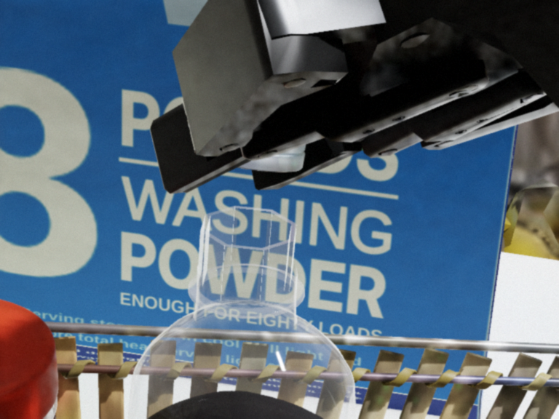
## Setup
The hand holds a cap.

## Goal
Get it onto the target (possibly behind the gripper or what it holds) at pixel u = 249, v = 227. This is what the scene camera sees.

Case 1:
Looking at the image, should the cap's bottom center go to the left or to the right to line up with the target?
right

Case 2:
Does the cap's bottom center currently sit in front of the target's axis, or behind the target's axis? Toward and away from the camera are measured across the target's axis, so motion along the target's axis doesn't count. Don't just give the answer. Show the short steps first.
Bottom at (245, 160), target at (249, 227)
Gap along the axis ≈ 8.9 mm
Pushed straight on, it lands at (243, 188)
Its miss has a component of 37.9 px away from the viewer
Scale that way ≈ 1.59 px/mm
Offset = 37.9 / 1.59 = 23.8 mm
Final answer: behind

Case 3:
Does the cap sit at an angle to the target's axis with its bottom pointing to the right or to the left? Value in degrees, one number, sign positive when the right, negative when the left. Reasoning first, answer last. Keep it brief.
Bottom at (245, 160)
10 mm back along its center line: (250, 124)
If it were straight, that would be at (247, 126)
The difference has a component of 2.7 px to the right
At about 3.63 px/mm, that's 2.7 / 3.63 = 0.7 mm
Its rear end leans asin(0.7 / 10) = 4° that way, so its bottom points to the left
Final answer: -4

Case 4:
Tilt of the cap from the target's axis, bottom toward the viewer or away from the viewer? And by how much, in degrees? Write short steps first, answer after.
Bottom at (245, 160)
10 mm back along its center line: (250, 124)
If it were straight, that would be at (247, 126)
The difference has a component of 3.5 px away from the viewer
At about 1.39 px/mm, that's 3.5 / 1.39 = 2.5 mm
Its rear end leans asin(2.5 / 10) = 14° that way, so its bottom points toward the viewer
Final answer: toward, 14 degrees

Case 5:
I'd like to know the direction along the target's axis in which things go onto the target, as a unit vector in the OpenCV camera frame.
[-0.08, 0.90, 0.43]

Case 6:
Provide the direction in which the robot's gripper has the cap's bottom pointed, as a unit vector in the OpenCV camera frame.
[-0.15, 0.97, 0.19]

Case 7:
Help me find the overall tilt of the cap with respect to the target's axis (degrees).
15 degrees
